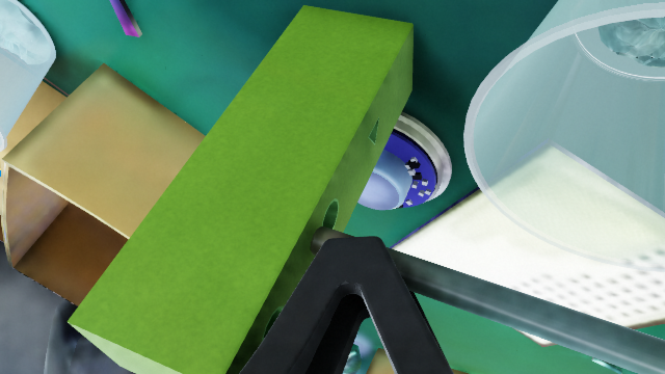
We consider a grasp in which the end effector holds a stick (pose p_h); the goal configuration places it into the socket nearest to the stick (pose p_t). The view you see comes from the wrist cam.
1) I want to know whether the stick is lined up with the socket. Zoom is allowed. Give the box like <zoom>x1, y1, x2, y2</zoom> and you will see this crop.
<zoom>230, 190, 350, 310</zoom>
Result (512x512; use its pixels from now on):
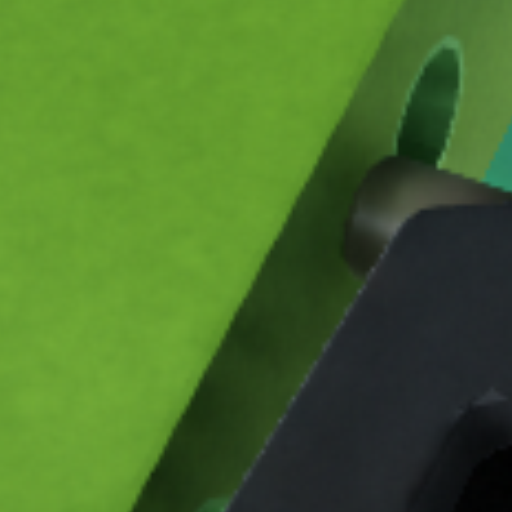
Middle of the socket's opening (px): (427, 123)
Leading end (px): (369, 213)
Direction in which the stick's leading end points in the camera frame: [-0.87, -0.26, 0.42]
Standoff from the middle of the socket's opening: 1.1 mm
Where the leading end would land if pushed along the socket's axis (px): (353, 208)
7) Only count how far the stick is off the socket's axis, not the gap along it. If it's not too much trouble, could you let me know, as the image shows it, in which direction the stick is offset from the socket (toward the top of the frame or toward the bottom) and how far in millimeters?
Toward the bottom of the frame, 6.7 mm
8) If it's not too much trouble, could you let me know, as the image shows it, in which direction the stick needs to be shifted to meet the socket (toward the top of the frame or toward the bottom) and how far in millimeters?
Toward the top of the frame, 6.7 mm
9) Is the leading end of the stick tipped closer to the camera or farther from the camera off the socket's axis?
Farther
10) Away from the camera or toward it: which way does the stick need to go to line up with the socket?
away
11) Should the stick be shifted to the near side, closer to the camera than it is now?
No
